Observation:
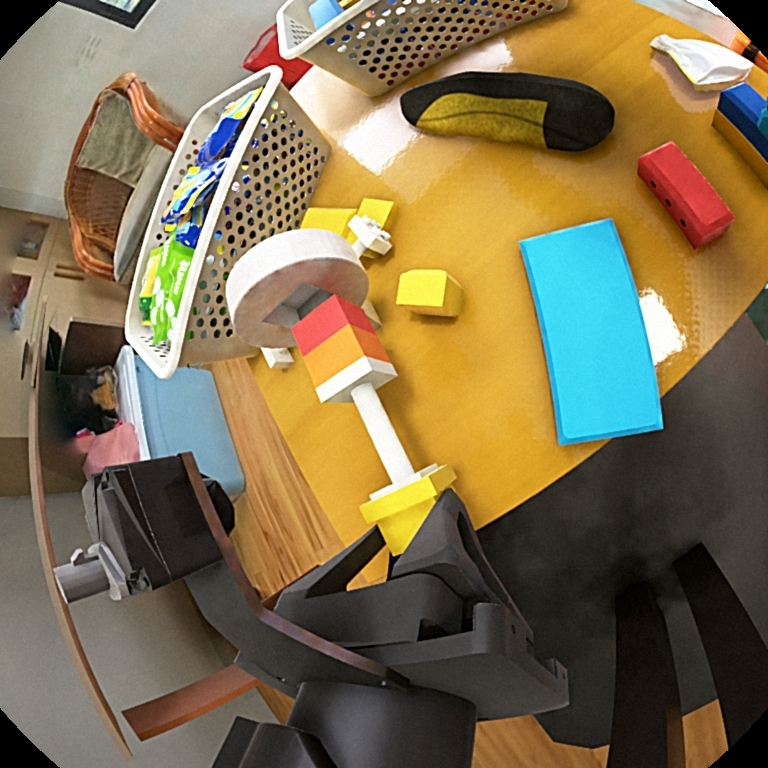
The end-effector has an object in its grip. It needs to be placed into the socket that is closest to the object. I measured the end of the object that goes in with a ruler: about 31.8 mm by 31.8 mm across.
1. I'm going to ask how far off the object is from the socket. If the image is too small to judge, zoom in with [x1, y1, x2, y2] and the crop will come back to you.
[130, 240, 450, 560]
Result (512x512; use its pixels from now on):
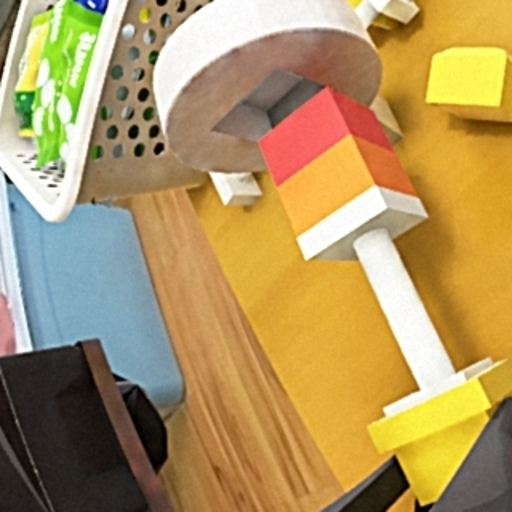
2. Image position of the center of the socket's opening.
(277, 110)
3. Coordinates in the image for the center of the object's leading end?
(318, 125)
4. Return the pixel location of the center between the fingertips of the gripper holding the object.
(473, 430)
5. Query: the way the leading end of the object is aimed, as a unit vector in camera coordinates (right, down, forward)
[-0.43, -0.87, 0.26]
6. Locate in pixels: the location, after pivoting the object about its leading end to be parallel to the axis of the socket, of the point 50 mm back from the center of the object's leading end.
(370, 248)
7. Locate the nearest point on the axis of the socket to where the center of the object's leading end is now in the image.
(289, 142)
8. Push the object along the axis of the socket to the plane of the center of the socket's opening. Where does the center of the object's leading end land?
(304, 93)
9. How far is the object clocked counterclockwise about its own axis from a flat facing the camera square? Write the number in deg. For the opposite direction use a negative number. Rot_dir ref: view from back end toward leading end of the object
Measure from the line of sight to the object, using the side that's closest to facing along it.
24
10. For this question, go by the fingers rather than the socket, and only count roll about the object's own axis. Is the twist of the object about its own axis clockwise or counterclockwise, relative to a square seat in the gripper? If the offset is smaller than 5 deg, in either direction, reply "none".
none
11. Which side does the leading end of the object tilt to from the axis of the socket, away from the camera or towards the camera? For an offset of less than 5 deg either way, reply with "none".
none
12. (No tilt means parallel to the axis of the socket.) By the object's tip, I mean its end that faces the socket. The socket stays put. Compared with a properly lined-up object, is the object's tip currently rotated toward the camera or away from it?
The tip is rotated 2° toward the camera.
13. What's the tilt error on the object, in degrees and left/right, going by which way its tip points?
2° left
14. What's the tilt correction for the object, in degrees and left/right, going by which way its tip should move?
2° right
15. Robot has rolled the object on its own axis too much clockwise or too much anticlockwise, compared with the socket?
clockwise
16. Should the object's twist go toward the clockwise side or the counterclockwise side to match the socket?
counterclockwise
